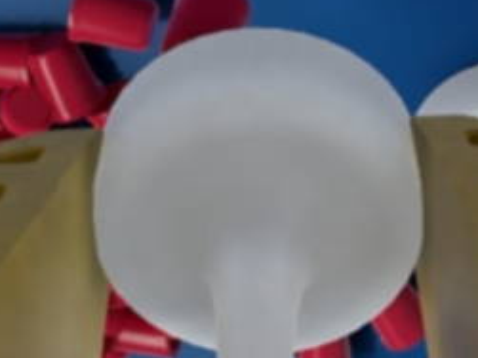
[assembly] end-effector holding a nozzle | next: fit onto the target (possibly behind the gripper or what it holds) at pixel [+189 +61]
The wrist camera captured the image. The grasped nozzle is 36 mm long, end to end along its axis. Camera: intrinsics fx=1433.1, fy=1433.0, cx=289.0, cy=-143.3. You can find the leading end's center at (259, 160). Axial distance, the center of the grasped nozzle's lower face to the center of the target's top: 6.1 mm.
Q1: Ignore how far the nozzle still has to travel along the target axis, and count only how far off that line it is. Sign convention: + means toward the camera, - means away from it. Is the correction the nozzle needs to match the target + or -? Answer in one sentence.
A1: The correction is +.
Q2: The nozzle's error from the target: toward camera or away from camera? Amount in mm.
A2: Away from camera, 3.8 mm.
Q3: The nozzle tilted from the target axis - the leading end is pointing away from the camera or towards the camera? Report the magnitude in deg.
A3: 4° away
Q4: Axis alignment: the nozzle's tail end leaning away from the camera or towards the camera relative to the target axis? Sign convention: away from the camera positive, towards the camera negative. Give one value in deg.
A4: -4
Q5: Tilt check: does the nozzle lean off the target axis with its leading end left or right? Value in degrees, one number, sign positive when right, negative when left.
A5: -11
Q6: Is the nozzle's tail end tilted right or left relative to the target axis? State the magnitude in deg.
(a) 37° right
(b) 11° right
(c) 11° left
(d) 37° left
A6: b
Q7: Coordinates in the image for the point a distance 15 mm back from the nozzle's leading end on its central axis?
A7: (257, 263)
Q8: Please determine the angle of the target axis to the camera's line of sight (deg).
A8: 38
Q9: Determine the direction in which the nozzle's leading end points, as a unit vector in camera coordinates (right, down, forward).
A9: [0.00, -0.44, 0.90]
